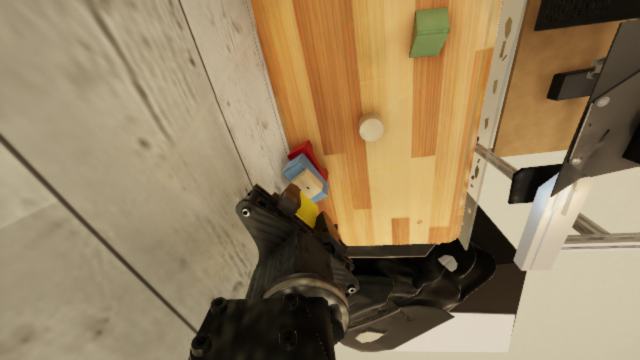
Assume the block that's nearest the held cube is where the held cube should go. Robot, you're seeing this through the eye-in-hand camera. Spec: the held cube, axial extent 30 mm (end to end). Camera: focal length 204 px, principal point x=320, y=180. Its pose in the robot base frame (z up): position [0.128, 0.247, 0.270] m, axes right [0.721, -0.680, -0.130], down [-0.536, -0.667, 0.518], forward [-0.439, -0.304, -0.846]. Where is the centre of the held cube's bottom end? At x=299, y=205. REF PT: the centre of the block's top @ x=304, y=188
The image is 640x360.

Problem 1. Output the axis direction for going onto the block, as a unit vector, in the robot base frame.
[0.00, 0.00, -1.00]

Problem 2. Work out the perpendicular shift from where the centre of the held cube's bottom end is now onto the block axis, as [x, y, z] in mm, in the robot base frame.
[-6.3, -3.5, 0.0]

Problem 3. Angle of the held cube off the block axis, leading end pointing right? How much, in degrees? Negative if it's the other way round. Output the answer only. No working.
1

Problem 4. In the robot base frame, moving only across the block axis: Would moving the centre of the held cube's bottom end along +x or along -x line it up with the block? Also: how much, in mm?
-x, 6 mm

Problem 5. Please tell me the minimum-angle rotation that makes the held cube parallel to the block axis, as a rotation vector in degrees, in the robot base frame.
[1, 1, 0]

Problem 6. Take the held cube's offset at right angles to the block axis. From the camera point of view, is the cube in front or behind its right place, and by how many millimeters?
In front, 7 mm

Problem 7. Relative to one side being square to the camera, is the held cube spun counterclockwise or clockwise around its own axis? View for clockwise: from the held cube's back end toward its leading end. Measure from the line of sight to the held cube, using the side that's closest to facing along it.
Clockwise

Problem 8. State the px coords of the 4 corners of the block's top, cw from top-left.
x=287, y=187, x=304, y=173, x=322, y=190, x=305, y=203

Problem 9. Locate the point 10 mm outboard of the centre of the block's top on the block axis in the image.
x=303, y=193

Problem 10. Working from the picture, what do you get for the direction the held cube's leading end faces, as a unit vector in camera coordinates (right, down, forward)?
[0.15, -0.51, 0.85]

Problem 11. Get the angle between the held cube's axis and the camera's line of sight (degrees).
41°

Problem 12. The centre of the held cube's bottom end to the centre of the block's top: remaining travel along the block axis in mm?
40 mm

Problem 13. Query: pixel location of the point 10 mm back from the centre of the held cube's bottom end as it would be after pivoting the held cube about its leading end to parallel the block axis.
x=296, y=211

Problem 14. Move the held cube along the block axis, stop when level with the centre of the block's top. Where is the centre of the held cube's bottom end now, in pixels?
x=306, y=184
